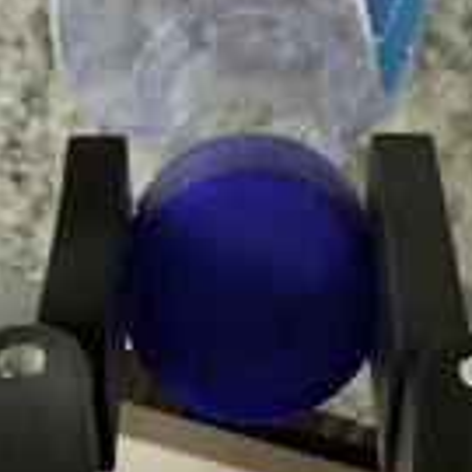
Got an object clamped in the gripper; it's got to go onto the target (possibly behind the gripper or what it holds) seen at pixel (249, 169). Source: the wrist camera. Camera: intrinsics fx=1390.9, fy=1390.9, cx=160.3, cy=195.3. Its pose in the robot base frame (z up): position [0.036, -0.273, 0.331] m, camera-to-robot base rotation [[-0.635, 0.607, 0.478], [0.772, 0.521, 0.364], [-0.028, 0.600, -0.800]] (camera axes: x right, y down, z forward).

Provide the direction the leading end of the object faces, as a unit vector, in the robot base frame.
[0.28, 0.26, -0.92]
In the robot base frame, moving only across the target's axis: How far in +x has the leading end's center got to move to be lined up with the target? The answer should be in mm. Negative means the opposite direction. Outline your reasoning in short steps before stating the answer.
Move right ≈ 0.3 mm, along [-0.69, 0.73, 0.00]
Move away from the camera ≈ -0.1 mm, along [0.73, 0.69, 0.00]
x: 0.3 × -0.69 + -0.1 × 0.73 = -0.3 mm
=> -0.3
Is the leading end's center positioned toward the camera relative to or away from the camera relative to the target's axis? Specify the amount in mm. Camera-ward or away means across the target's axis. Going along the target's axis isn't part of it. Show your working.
Leading end at (250, 251), target at (249, 169)
Gap along the axis ≈ 17.4 mm
Pushed straight on, it lands at (247, 170)
Its miss has a component of 0.8 px away from the camera
Scale that way ≈ 5.96 px/mm
Offset = 0.8 / 5.96 = 0.1 mm
=> away, 0.1 mm
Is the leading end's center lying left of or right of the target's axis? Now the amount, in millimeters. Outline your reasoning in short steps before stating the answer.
Leading end at (250, 251), target at (249, 169)
Gap along the axis ≈ 17.4 mm
Pushed straight on, it lands at (247, 170)
Its miss has a component of 2.5 px left
Scale that way ≈ 7.36 px/mm
Offset = 2.5 / 7.36 = 0.3 mm
=> left, 0.3 mm
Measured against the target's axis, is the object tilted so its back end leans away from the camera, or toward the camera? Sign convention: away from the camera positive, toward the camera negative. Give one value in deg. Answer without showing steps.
-23
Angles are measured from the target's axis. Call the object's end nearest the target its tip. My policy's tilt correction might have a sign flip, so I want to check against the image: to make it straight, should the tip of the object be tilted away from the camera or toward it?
The tip should be tilted toward the camera.
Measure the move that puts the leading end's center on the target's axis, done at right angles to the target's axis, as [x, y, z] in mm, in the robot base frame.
[-0.3, 0.2, 0.0]
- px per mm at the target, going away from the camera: 6.0
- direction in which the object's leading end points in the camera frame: [0.05, -0.24, 0.97]
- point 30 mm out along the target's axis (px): (255, 317)
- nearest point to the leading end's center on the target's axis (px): (253, 250)
